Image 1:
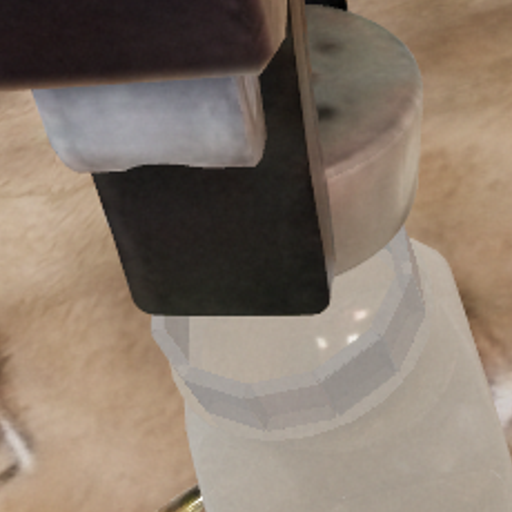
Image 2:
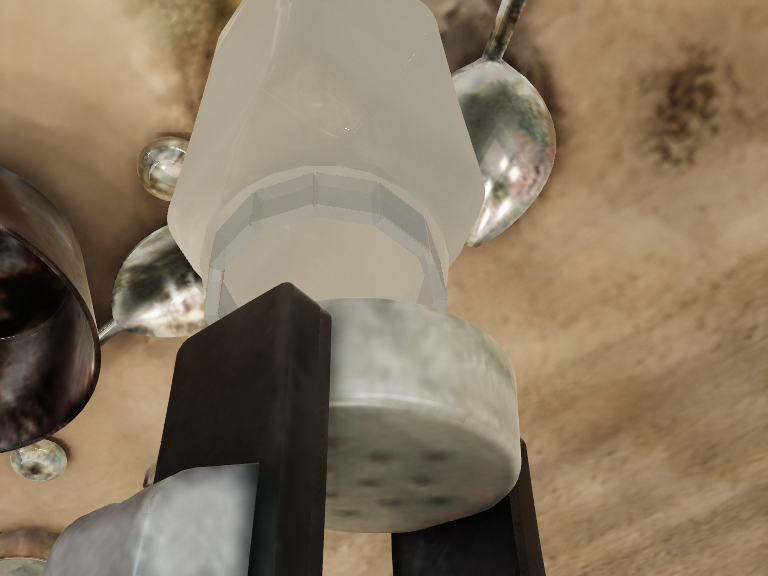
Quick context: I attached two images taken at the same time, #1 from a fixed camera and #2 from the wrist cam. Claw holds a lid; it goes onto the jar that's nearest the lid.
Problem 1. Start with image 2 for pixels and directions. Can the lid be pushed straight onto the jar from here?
No. Tilt the lid's back end 5° right and 15° toward the camera, pivoting on its leading end. Shift the lid 6.3 mm left and 6.8 mm toward the camera. Then guide it straight on.
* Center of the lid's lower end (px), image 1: (257, 185)
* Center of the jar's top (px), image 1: (272, 276)
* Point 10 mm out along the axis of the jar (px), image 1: (246, 228)
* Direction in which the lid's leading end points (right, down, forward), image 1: [0.16, 0.73, 0.67]
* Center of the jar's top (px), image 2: (326, 308)
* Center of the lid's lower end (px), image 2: (371, 377)
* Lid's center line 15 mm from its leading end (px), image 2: (366, 474)
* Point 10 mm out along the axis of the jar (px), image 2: (325, 354)
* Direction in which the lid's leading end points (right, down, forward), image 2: [0.04, -0.79, 0.61]
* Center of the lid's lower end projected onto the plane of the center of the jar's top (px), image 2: (369, 341)
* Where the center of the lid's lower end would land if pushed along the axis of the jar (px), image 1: (275, 222)
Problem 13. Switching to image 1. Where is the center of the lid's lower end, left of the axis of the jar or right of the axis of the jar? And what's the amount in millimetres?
Right, 3.7 mm
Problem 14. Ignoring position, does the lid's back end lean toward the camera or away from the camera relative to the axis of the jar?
Away
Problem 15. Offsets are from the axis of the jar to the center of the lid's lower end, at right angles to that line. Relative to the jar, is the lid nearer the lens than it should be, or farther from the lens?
Farther
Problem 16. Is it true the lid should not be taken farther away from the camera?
Yes
